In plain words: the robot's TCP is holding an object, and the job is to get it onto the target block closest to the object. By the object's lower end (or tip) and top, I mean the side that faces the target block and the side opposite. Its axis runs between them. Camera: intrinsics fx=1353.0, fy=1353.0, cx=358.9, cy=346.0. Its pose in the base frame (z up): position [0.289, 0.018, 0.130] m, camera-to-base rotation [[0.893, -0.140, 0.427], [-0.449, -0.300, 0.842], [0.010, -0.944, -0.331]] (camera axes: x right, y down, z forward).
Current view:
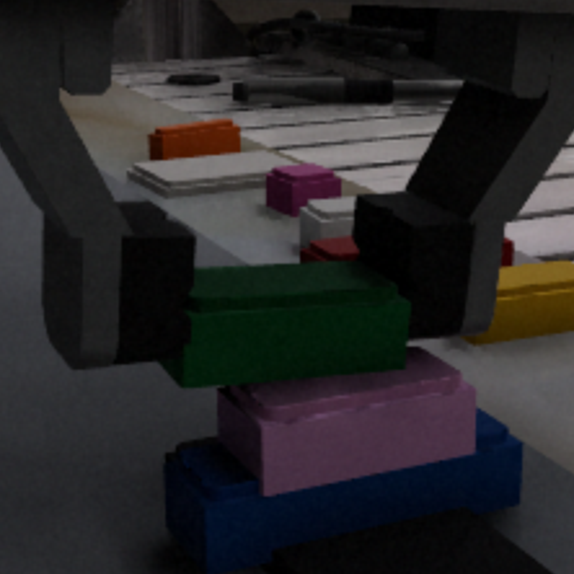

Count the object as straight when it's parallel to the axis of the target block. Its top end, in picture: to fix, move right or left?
left
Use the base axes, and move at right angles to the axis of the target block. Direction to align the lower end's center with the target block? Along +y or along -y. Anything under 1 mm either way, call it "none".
-y
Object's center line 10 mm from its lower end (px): (279, 289)
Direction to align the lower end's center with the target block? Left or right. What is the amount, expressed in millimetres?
Right, 9.7 mm
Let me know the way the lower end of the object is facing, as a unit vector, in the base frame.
[-0.06, 0.02, -1.00]
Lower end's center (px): (275, 359)
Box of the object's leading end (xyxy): [145, 333, 405, 389]
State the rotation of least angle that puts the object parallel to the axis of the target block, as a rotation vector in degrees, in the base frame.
[-1, -4, 0]
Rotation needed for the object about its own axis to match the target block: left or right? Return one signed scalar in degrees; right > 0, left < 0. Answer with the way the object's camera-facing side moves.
1.7
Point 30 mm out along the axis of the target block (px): (348, 156)
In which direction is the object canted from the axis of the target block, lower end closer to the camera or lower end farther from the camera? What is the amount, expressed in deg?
Closer, 0.3 degrees
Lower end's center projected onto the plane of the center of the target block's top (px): (275, 368)
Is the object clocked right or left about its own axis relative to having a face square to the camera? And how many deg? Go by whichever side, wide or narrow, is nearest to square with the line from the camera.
Right, 22.8 degrees
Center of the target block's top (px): (347, 374)
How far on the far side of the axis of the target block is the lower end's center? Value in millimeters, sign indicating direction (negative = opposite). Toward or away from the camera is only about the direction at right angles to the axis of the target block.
2.5
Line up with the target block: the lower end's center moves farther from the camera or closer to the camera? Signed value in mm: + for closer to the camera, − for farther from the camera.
2.5
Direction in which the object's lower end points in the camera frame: [-0.08, 0.94, 0.32]
